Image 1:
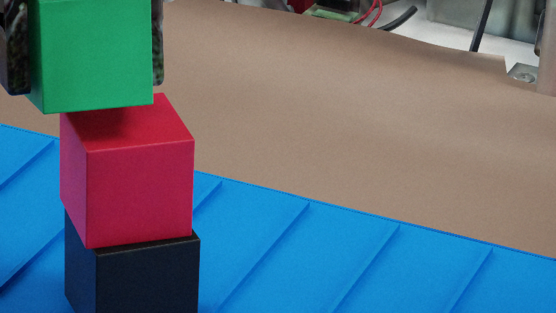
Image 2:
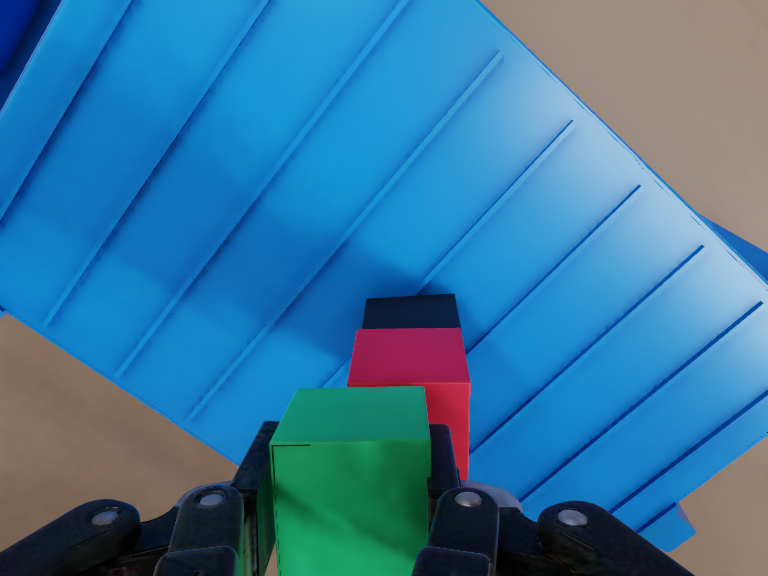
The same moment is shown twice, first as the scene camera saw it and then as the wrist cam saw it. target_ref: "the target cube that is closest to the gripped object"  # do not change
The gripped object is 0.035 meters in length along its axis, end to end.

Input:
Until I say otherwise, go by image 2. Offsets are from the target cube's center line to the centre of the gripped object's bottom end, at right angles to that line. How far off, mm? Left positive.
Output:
13.3 mm
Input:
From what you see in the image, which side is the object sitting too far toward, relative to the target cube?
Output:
The left
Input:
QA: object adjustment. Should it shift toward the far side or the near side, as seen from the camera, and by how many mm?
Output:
Far side, 1.4 mm
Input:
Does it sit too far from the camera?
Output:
No.
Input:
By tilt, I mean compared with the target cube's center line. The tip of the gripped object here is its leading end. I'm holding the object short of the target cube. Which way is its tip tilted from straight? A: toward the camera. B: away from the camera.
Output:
B
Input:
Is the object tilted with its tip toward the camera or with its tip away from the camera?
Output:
It's tilted 12.4° with its tip away from the camera.
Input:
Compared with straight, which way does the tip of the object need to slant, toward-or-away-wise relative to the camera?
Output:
Toward the camera
